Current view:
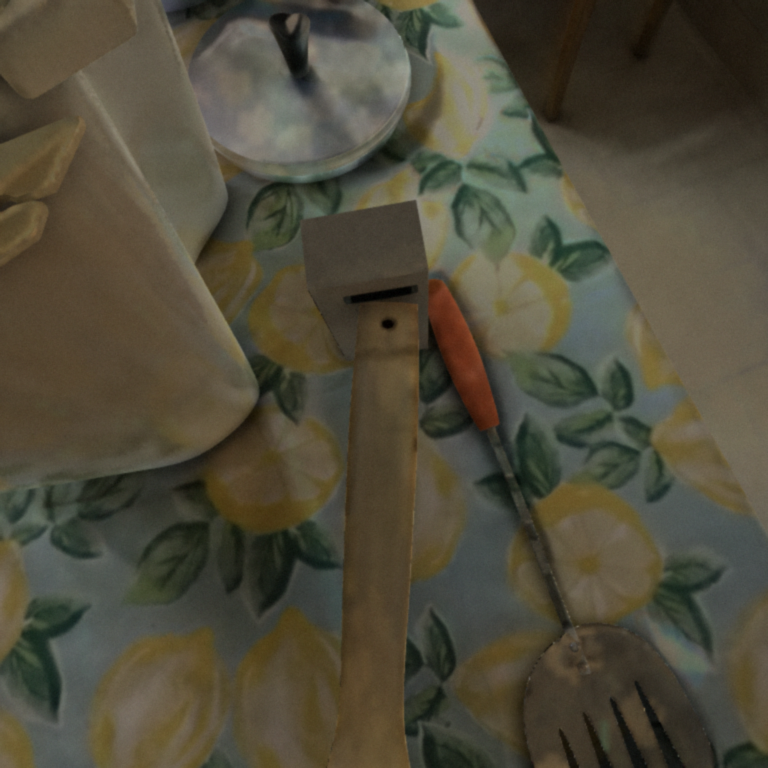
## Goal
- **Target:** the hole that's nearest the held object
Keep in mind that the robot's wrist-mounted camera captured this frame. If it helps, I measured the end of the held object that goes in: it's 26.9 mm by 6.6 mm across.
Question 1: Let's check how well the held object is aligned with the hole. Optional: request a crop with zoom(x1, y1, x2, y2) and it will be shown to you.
zoom(250, 230, 500, 480)
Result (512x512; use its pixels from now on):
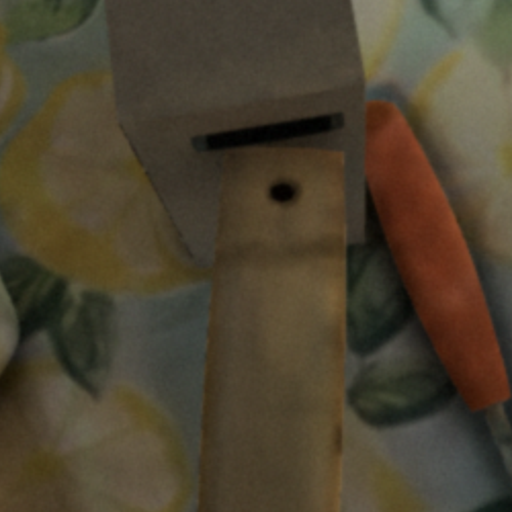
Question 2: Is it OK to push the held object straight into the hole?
No. Swing the held object's tail end 8° right and 16° away from the camera, pivoting on its leading end. Twist it 5° counterclockwise, as seen from its tail end. Move the held object 2.5 mm left and 5.5 mm towards the camera. Then push it straight in.
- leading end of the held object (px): [282, 154]
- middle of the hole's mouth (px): [268, 133]
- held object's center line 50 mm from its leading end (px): [275, 353]
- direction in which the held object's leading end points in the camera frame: [0.03, -0.86, 0.51]
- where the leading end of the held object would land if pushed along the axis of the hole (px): [280, 142]
